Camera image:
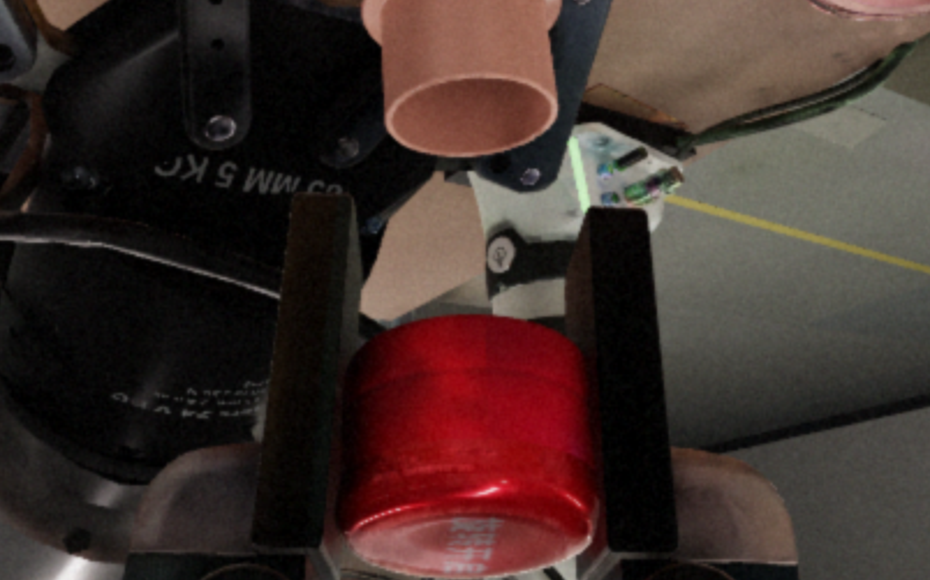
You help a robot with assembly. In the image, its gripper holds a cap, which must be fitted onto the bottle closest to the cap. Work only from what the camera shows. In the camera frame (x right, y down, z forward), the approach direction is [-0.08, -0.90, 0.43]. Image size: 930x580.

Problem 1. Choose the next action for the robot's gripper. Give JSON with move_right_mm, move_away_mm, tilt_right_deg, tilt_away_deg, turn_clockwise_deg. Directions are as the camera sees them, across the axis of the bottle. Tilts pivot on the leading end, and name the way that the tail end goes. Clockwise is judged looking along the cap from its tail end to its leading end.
{"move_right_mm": 2.8, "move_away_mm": 4.2, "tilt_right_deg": 3, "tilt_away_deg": 14, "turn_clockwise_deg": 0}

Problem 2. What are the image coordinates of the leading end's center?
[467, 374]

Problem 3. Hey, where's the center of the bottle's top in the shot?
[472, 120]

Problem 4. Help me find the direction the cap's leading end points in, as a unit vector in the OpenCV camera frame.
[-0.03, -0.77, 0.64]

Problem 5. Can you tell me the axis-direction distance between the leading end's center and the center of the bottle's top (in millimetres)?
35.4 mm

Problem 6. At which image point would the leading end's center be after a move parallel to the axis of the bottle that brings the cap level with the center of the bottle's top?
[450, 106]

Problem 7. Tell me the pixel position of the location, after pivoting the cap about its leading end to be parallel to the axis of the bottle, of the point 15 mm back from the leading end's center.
[476, 512]
